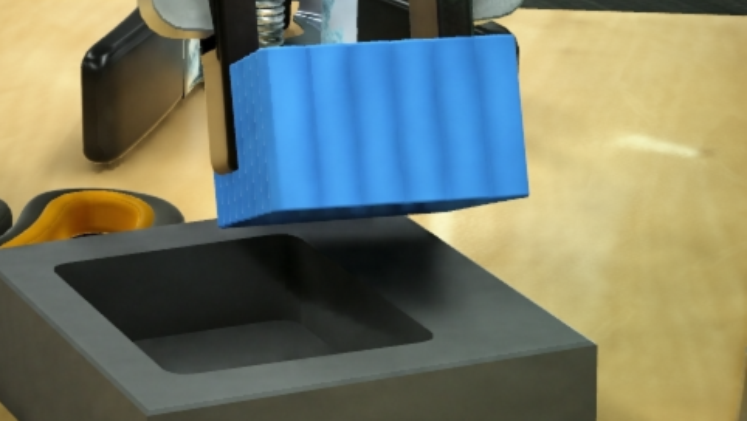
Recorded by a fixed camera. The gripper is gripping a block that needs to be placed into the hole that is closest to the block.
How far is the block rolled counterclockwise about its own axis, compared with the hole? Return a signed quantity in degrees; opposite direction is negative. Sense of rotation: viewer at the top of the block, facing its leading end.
-11

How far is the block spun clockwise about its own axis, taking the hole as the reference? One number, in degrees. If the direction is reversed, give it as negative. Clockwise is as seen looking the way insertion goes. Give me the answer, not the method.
11

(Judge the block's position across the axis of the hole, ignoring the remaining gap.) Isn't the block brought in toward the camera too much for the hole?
No

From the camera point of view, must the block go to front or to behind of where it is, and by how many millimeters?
To front, 9 mm

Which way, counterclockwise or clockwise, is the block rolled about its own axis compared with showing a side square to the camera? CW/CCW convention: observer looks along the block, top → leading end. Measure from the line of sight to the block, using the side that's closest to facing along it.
Counterclockwise

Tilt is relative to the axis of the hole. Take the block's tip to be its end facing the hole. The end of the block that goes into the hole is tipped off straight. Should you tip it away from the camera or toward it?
away

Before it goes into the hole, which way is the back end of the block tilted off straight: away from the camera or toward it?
The back end is tilted 20° away from the camera.
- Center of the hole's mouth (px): x=237, y=301
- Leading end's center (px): x=368, y=214
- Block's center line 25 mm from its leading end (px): x=358, y=78
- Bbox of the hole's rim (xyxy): [47, 231, 440, 380]
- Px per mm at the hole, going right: 5.5
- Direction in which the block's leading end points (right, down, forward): [0.07, 1.00, -0.05]
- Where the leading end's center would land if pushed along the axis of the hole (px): x=368, y=283
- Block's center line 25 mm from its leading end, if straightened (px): x=367, y=82
